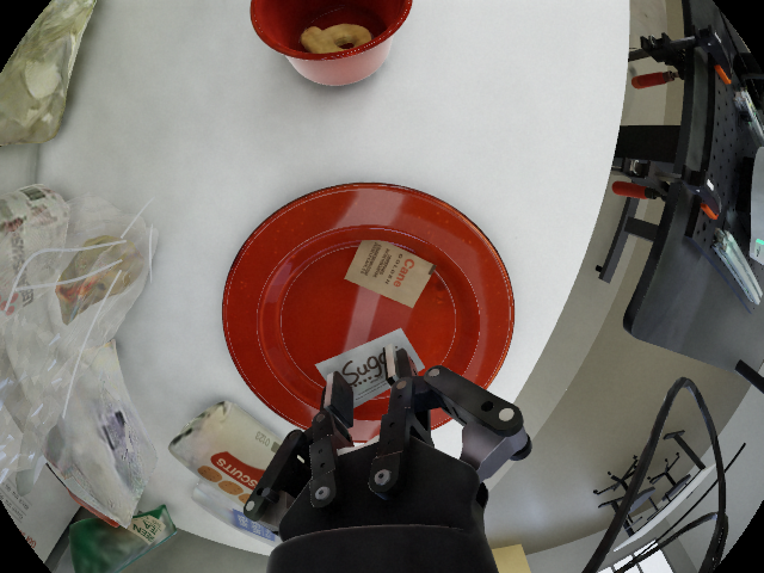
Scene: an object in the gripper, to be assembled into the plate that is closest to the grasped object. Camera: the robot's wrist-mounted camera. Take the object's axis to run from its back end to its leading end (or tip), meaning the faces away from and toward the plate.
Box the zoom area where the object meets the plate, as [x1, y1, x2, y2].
[120, 70, 570, 520]
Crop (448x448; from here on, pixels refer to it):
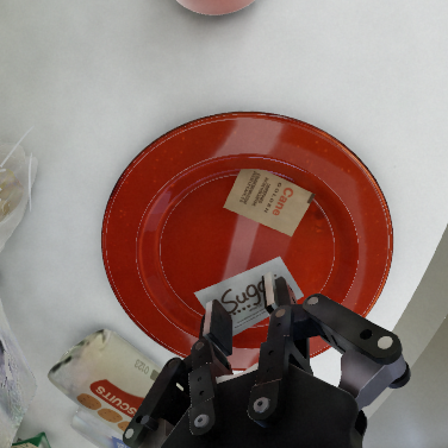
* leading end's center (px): (249, 298)
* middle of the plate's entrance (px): (241, 271)
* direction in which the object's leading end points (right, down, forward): [0.03, -0.23, 0.97]
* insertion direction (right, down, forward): [-0.05, -0.36, 0.93]
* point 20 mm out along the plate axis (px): (240, 284)
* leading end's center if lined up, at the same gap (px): (240, 311)
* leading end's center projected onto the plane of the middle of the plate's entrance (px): (248, 259)
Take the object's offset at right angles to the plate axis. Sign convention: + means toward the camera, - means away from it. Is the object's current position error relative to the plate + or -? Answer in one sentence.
The error is +.
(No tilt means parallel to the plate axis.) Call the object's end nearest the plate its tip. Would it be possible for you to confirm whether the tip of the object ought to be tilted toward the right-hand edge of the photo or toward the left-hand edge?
It ought to be tilted toward the left-hand edge.
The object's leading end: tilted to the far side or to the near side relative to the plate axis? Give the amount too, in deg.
7.9 degrees to the far side
